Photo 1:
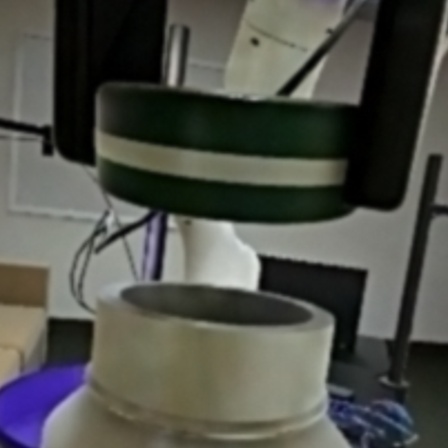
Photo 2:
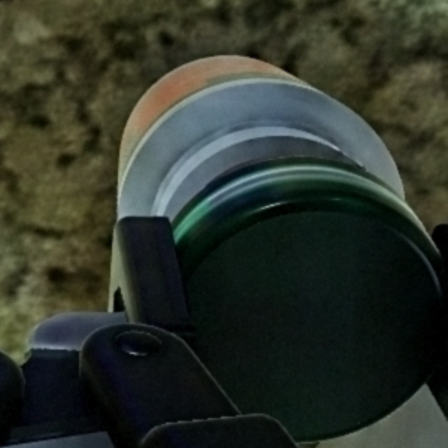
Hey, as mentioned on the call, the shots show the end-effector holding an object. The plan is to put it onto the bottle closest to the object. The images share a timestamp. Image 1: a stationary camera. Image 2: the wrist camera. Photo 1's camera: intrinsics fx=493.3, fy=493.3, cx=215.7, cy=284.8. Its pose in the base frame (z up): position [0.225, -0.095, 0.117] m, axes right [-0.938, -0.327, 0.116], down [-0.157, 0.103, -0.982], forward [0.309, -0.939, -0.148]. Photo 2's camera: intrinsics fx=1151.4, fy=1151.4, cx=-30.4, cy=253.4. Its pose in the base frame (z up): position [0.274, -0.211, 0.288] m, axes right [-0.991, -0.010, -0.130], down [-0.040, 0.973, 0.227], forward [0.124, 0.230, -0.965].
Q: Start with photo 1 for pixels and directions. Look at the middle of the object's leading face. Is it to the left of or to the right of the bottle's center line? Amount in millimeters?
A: left, 0.4 mm

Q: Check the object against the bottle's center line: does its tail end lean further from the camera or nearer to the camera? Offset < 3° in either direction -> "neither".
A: nearer

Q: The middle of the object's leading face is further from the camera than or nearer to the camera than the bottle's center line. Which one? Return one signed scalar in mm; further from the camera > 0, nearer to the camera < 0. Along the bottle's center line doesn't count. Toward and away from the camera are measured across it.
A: -0.2
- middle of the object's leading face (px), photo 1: (227, 189)
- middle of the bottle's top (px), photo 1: (216, 301)
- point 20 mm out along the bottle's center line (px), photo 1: (231, 175)
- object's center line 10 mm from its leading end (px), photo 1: (233, 122)
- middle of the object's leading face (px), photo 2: (287, 281)
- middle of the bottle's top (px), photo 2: (274, 252)
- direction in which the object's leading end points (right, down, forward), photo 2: [0.07, -0.45, 0.89]
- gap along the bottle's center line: 17.8 mm
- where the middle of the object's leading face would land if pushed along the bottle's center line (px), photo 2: (272, 253)
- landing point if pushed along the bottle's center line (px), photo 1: (214, 301)
